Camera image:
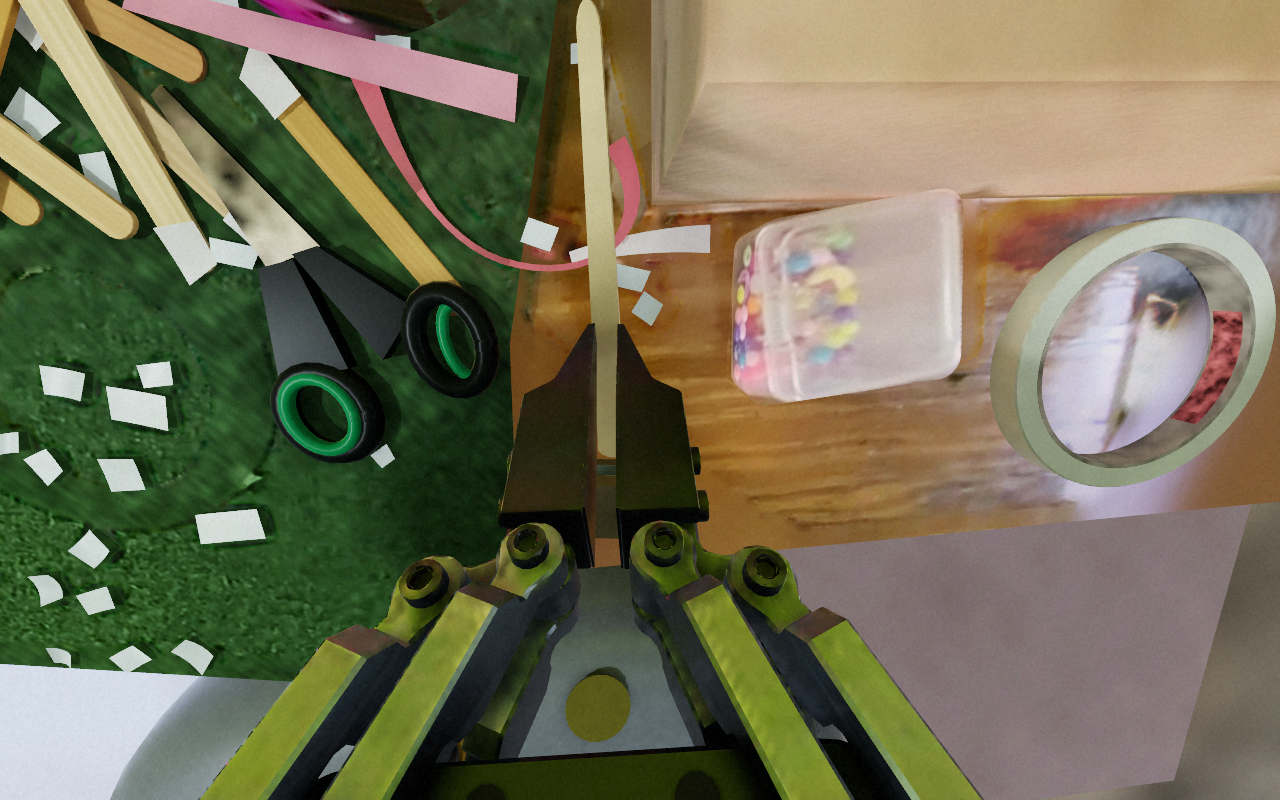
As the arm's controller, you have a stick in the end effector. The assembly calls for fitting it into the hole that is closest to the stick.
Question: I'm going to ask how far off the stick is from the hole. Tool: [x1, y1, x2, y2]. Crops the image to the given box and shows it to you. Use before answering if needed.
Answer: [540, 370, 680, 510]
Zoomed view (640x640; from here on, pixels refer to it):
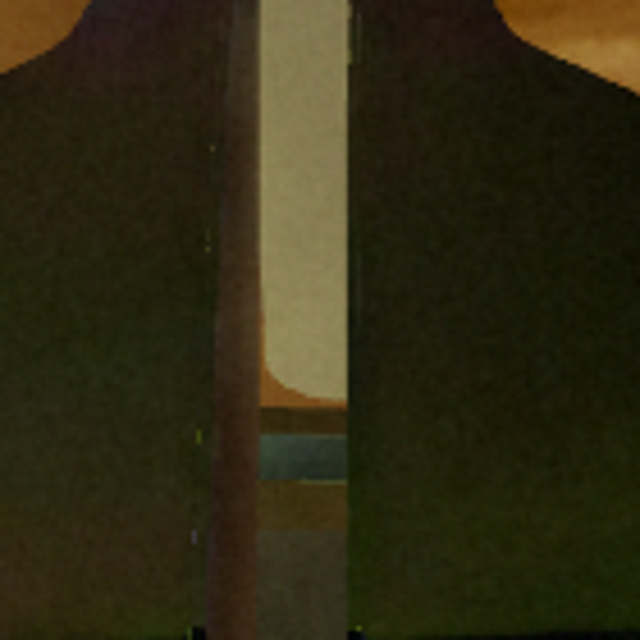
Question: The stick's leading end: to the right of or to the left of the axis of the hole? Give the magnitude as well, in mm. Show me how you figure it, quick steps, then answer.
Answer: Leading end at (336,393), hole at (276,457)
Gap along the axis ≈ 3.1 mm
Pushed straight in, it lands at (337,420)
Its miss has a component of 63.5 px to the right
Scale that way ≈ 13.99 px/mm
Offset = 63.5 / 13.99 = 4.5 mm
Answer: right, 4.5 mm
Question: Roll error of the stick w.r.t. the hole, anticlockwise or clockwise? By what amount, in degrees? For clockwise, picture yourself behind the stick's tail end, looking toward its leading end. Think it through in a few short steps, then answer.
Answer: Across its leading end, its midline runs from (284,391) to (387,395)
Matched to the hole, that would run from (284,392) to (388,393)
So it's rolled about 2° clockwise
Answer: clockwise, 2 degrees
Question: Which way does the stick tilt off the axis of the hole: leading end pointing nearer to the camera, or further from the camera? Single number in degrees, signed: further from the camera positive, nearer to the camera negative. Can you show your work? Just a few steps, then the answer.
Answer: Leading end at (336,393)
30 mm back along its center line: (316,54)
If it were straight, that would be at (318,83)
The difference has a component of 31.0 px further from the camera
At about 10.92 px/mm, that's 31.0 / 10.92 = 2.8 mm
Its tail end leans asin(2.8 / 30) = 5° that way, so its leading end points nearer to the camera
Answer: -5
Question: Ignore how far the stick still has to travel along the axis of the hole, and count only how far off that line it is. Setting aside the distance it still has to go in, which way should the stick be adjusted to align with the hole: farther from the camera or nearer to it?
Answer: Nearer
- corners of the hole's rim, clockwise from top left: (198,433), (359,437), (356,480), (192,476)
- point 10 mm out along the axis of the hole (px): (268,367)
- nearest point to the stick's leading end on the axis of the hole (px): (274,429)
